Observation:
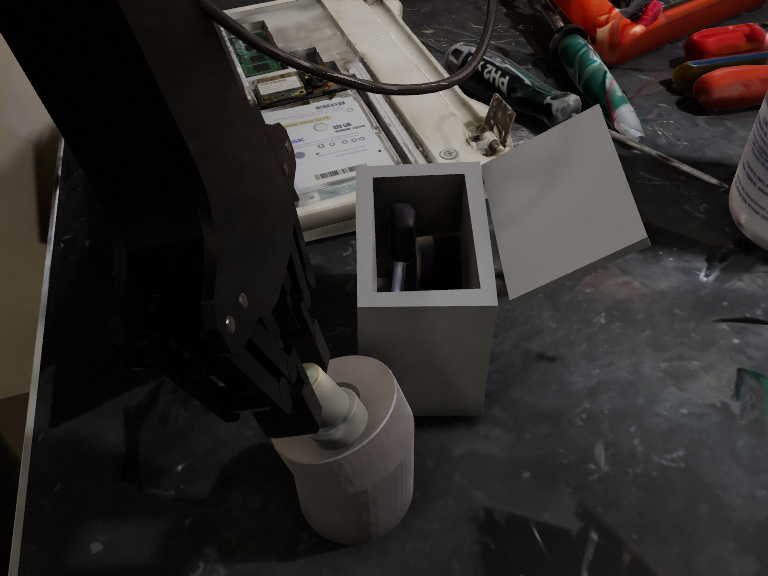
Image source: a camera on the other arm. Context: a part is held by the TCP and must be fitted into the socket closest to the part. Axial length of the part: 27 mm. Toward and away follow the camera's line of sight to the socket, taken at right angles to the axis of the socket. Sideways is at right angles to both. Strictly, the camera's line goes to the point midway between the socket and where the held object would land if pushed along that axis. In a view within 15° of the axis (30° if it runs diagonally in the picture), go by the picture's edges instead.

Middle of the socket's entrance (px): (331, 405)
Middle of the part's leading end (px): (340, 426)
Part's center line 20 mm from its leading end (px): (313, 387)
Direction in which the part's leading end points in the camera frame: [0.40, 0.73, 0.55]
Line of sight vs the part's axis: 49 degrees
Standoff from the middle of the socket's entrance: 3.0 mm
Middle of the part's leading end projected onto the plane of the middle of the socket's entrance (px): (344, 431)

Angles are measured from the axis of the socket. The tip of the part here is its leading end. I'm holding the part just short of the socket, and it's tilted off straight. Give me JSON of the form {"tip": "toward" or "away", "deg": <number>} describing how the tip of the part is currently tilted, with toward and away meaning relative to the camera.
{"tip": "toward", "deg": 2}

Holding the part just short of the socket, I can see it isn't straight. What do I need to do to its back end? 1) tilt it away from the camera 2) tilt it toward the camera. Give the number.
2

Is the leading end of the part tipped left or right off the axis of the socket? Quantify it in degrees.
Right, 3 degrees

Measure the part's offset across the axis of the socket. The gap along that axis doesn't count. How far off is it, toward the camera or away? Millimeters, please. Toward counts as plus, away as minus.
+15.1 mm
